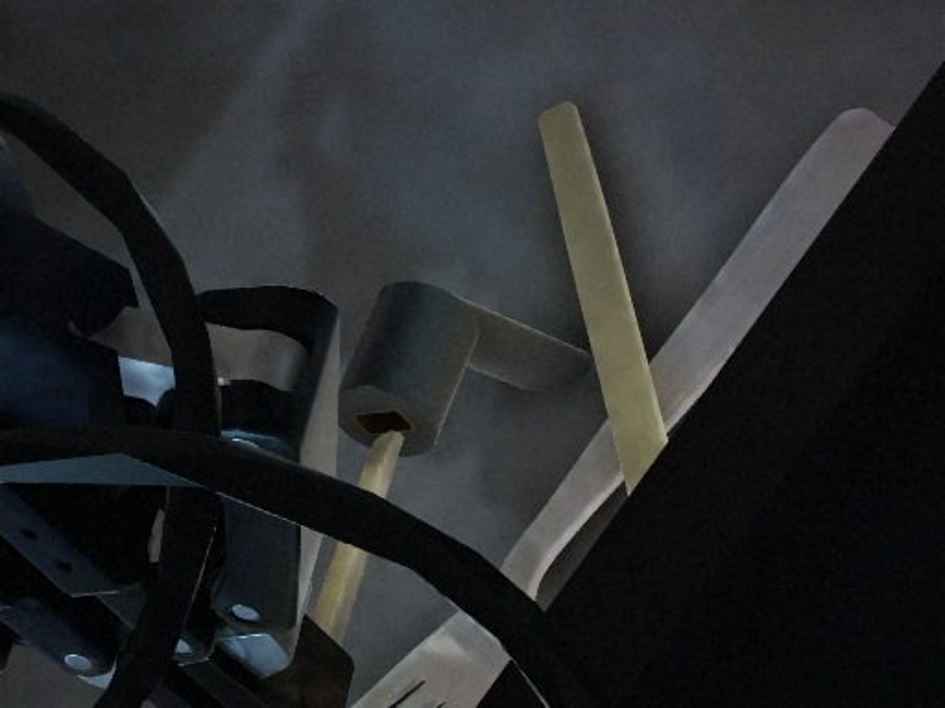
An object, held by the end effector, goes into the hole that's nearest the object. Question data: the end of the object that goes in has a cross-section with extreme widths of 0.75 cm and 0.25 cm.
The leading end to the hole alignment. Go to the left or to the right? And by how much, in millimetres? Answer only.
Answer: Left, 2.1 mm
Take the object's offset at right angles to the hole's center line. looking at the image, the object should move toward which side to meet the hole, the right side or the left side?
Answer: the left side
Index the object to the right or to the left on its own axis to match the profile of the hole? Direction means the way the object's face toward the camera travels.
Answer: Right
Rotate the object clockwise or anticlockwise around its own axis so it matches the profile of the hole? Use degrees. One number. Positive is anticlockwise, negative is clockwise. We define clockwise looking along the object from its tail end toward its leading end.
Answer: -18
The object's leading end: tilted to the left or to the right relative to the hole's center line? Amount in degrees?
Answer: Left, 3 deg
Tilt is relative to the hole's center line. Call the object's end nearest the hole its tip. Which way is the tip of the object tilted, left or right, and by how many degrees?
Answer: Left, 3 degrees
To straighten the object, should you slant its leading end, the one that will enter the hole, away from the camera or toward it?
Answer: toward
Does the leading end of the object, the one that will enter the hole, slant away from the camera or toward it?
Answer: away
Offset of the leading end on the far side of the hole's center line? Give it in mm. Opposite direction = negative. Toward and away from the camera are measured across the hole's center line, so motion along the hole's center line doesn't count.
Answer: -2.2
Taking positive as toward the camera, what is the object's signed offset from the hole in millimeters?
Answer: +2.2 mm
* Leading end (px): [389, 435]
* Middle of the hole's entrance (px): [383, 422]
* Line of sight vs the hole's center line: 57 deg
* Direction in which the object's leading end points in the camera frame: [0.25, -0.76, 0.61]
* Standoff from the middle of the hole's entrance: 3.6 mm
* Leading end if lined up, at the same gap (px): [377, 437]
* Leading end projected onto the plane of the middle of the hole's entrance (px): [396, 421]
